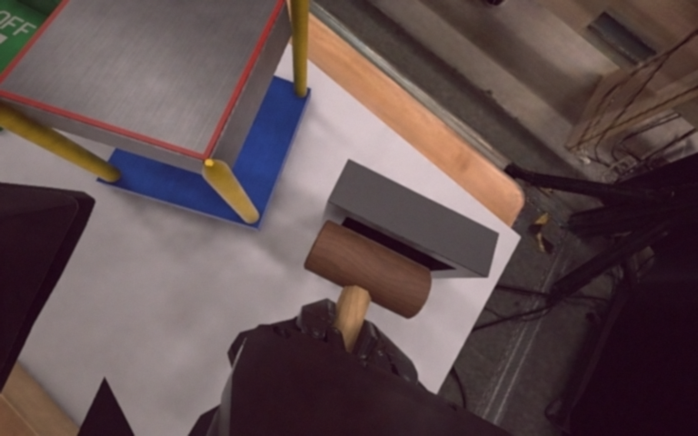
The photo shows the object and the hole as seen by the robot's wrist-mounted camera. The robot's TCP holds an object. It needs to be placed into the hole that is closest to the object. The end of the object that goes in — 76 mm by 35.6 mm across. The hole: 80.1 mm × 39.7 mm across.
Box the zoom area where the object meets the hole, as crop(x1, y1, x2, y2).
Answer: crop(280, 90, 570, 380)
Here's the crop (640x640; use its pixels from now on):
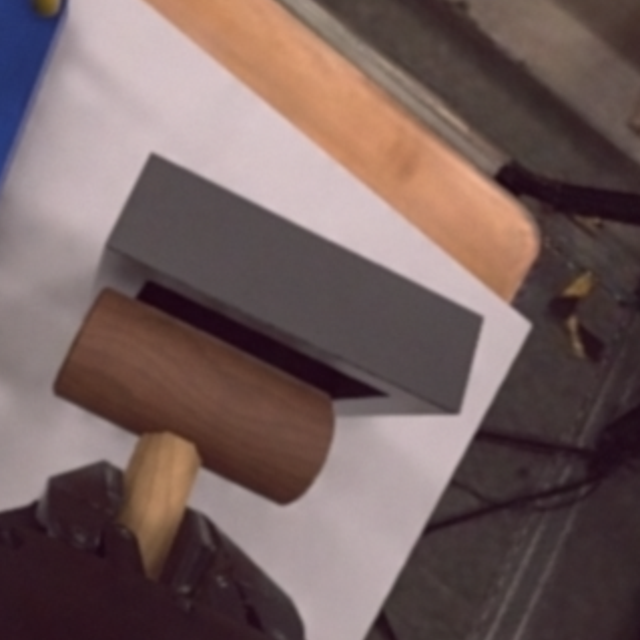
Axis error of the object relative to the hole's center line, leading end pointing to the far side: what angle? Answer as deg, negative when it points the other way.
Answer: +10
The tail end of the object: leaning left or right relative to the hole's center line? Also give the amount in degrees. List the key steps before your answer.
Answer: Leading end at (212, 342)
50 mm back along its center line: (150, 498)
If it were straight, that would be at (148, 499)
The difference has a component of 1.7 px right
At about 3.59 px/mm, that's 1.7 / 3.59 = 0.5 mm
Its tail end leans asin(0.5 / 50) = 1° that way, so its leading end points left
Final answer: 1° right
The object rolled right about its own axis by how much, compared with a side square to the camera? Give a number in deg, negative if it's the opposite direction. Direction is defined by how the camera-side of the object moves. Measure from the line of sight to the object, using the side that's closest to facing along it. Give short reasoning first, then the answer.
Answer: Across its leading end, its midline runs from (104, 289) to (320, 396)
Square to the camera, that would run from (102, 297) to (328, 390)
So it's rolled about 10° right
Final answer: +10
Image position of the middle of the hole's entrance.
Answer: (249, 347)
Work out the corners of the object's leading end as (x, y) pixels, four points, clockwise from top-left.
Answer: (107, 280), (331, 391), (309, 400), (101, 297)
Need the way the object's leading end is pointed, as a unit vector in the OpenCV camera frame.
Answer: [0.39, -0.81, 0.44]
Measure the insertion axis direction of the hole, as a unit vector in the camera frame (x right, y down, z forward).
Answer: [0.40, -0.87, 0.29]
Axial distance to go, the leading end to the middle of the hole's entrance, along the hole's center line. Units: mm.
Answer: 4.7 mm
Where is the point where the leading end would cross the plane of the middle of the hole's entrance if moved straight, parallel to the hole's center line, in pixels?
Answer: (217, 329)
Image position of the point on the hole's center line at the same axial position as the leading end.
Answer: (244, 360)
